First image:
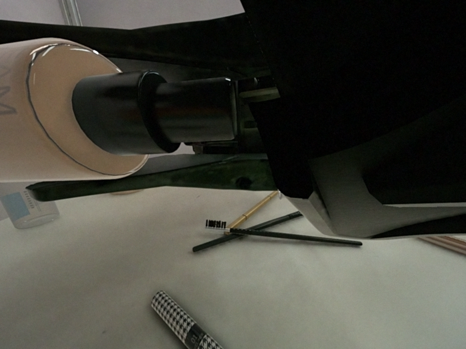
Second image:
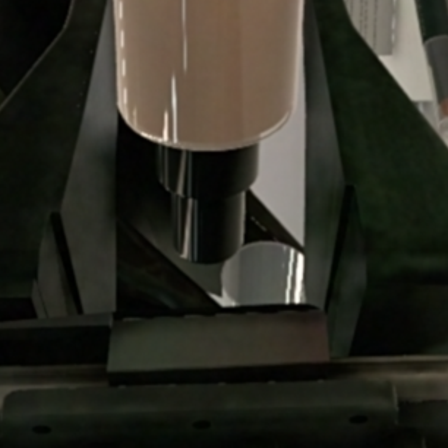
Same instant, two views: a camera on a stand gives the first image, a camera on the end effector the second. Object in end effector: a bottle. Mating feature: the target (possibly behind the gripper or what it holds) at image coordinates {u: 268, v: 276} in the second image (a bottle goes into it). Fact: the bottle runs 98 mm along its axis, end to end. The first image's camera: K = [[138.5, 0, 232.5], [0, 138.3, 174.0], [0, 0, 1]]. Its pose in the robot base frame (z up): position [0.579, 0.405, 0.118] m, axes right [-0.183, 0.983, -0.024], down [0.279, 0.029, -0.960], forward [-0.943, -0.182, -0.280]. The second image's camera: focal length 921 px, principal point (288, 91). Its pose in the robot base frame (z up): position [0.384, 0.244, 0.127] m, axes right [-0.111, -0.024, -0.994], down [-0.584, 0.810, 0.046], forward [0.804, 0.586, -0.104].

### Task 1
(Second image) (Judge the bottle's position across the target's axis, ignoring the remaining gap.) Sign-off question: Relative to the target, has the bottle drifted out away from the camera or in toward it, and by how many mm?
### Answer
In toward the camera, 1.8 mm

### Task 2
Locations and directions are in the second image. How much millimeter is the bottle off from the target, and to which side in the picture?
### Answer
14.8 mm to the left

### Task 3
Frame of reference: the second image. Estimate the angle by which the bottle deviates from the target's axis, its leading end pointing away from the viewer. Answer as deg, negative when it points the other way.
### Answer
-9

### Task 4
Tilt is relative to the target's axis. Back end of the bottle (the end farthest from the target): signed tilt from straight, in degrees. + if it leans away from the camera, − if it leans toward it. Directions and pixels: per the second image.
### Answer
9°

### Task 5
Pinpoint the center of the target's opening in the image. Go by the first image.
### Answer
(279, 160)

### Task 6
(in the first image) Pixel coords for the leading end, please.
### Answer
(234, 110)

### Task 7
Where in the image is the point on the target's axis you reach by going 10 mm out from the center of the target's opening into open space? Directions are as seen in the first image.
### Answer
(245, 161)

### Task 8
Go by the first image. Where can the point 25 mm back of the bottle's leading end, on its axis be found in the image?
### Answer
(153, 116)

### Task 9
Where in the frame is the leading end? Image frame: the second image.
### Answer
(207, 244)

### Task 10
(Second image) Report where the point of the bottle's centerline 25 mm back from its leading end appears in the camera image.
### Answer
(208, 154)

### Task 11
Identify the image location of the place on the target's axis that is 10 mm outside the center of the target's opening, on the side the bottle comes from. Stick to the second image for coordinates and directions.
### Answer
(271, 249)

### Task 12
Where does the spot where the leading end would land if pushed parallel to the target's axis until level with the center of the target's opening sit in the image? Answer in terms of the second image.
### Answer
(206, 279)

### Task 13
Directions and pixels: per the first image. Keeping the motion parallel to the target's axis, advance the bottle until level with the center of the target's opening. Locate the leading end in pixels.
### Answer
(280, 104)
